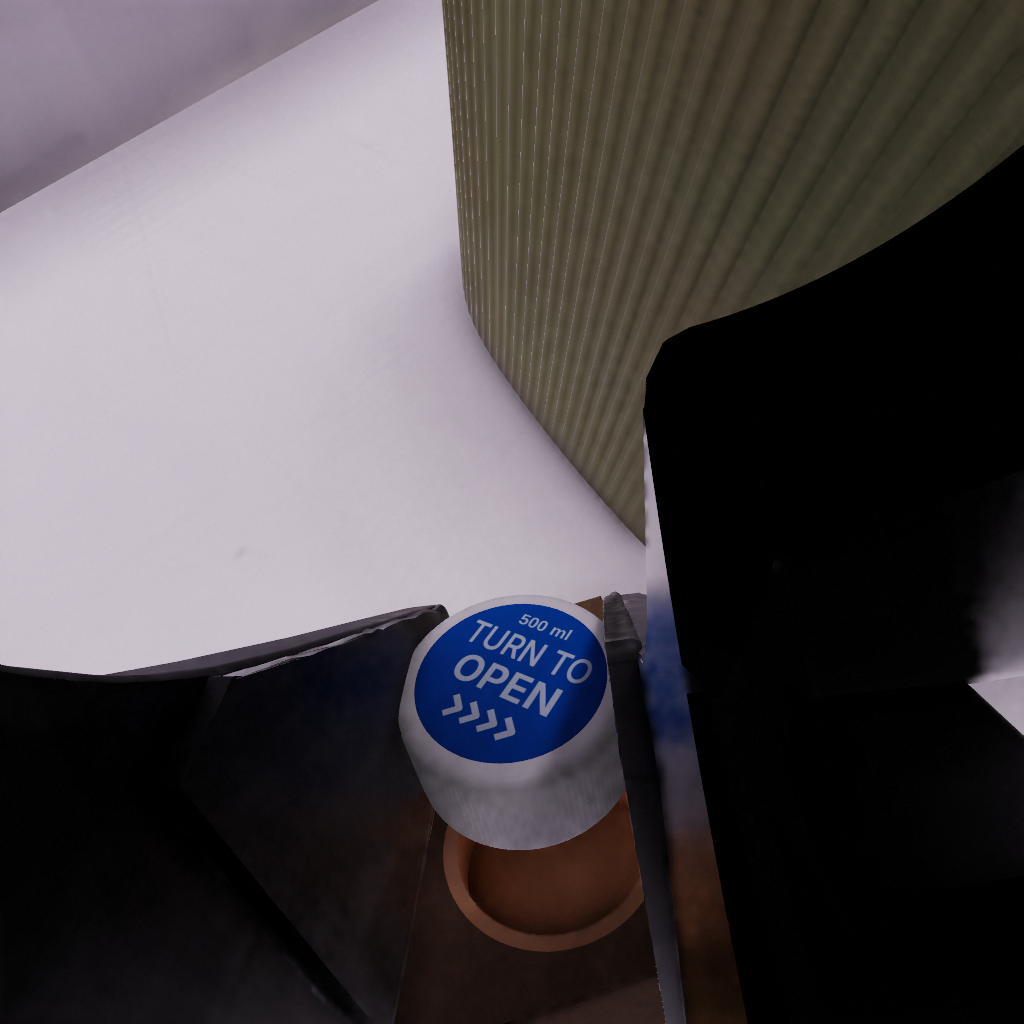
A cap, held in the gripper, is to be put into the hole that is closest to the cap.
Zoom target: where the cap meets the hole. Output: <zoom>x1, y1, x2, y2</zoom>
<zoom>240, 474, 790, 1024</zoom>
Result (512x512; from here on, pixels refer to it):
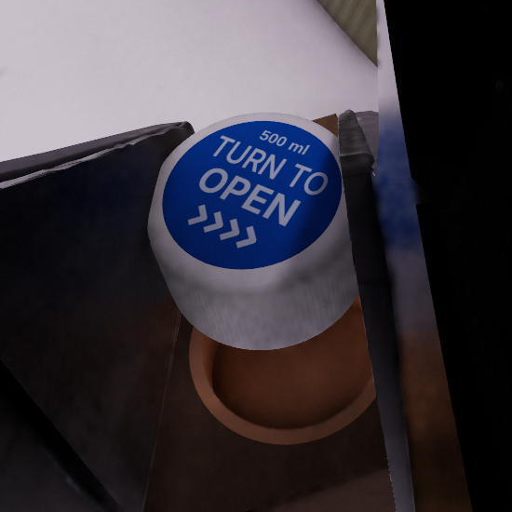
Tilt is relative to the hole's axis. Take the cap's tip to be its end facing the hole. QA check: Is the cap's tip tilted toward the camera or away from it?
The tip is tilted 6° away from the camera.
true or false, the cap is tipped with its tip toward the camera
false
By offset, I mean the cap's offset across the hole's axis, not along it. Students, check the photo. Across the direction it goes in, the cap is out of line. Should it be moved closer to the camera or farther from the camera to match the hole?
Farther
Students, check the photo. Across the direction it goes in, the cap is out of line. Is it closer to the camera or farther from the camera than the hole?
Closer
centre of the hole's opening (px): (289, 336)
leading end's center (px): (266, 249)
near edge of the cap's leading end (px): (291, 346)
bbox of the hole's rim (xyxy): [202, 262, 379, 429]
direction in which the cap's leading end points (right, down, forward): [0.16, 0.77, 0.62]
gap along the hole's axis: 30 mm
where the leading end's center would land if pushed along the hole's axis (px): (295, 361)
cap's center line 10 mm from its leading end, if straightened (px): (255, 203)
